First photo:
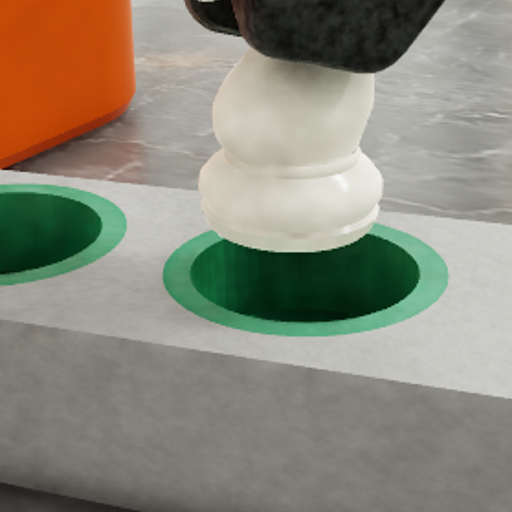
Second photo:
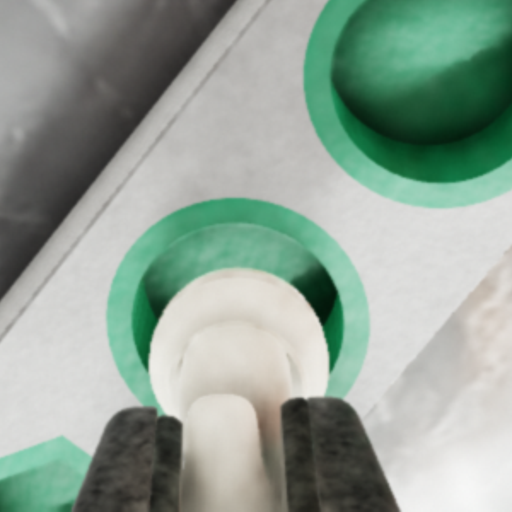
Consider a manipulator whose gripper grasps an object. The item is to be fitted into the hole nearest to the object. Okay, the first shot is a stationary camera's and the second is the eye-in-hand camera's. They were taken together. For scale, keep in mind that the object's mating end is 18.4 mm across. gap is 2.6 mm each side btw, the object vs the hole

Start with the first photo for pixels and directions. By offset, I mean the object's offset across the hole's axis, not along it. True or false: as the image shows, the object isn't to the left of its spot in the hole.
False
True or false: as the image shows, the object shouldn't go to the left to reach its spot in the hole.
True
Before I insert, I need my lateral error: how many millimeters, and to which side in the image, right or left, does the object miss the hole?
2 mm, left
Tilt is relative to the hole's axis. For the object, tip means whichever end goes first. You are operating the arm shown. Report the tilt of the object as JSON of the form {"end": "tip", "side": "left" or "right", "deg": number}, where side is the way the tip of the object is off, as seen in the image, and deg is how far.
{"end": "tip", "side": "left", "deg": 2}
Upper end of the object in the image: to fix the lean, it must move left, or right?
left
